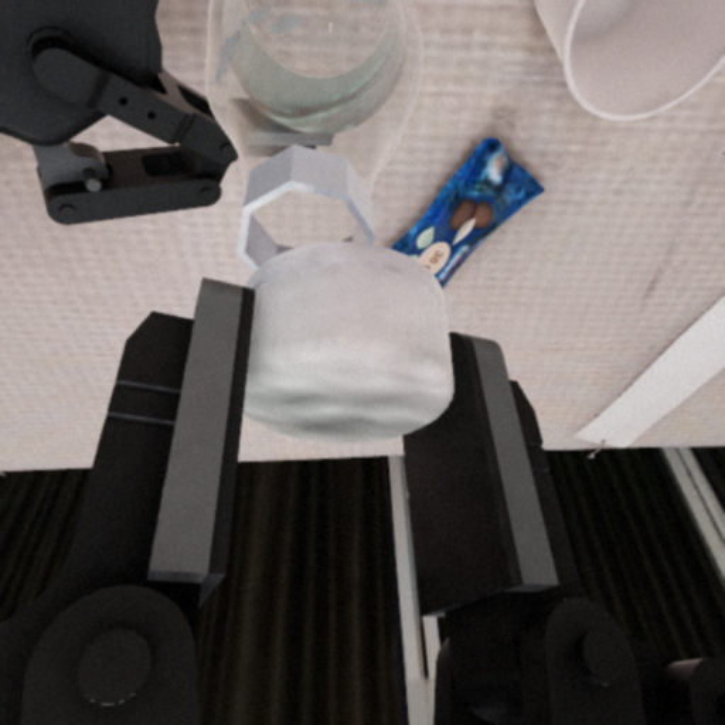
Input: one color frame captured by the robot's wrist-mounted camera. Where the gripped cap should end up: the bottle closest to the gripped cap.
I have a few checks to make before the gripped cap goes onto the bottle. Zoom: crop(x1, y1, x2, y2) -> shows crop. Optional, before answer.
crop(210, 110, 580, 480)
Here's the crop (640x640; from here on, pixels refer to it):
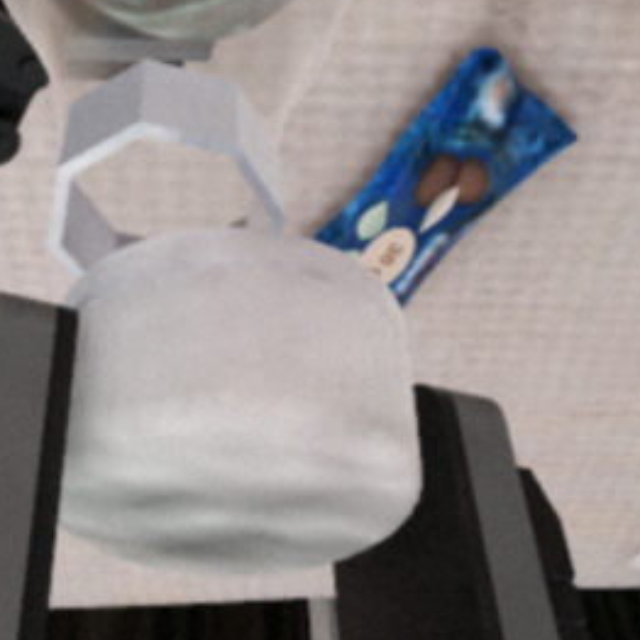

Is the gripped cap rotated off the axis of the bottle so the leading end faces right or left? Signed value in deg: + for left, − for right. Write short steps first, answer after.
Leading end at (231, 343)
10 mm back along its center line: (230, 439)
If it were straight, that would be at (233, 424)
The difference has a component of 1.5 px left
At about 11.77 px/mm, that's 1.5 / 11.77 = 0.1 mm
Its tail end leans asin(0.1 / 10) = 1° that way, so its leading end points right
So: -1

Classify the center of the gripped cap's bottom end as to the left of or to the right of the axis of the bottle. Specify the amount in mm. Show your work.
Leading end at (231, 343), bottle at (165, 232)
Gap along the axis ≈ 21.5 mm
Pushed straight on, it lands at (228, 208)
Its miss has a component of 63.1 px right
Scale that way ≈ 9.29 px/mm
Offset = 63.1 / 9.29 = 6.8 mm
So: 6.8 mm right

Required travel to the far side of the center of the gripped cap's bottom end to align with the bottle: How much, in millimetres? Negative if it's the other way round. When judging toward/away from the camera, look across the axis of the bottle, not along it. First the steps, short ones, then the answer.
Leading end at (231, 343), bottle at (165, 232)
Gap along the axis ≈ 21.5 mm
Pushed straight on, it lands at (228, 208)
Its miss has a component of 25.8 px to the near side
Scale that way ≈ 7.86 px/mm
Offset = 25.8 / 7.86 = 3.3 mm
So: 3.3

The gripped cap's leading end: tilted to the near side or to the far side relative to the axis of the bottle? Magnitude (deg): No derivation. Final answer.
13° to the near side

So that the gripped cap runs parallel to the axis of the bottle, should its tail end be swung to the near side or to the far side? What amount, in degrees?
13° to the near side
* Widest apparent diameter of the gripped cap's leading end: 348 px
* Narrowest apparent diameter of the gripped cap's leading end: 203 px
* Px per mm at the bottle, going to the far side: 7.7
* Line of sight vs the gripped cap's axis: 55°
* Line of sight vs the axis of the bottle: 35°
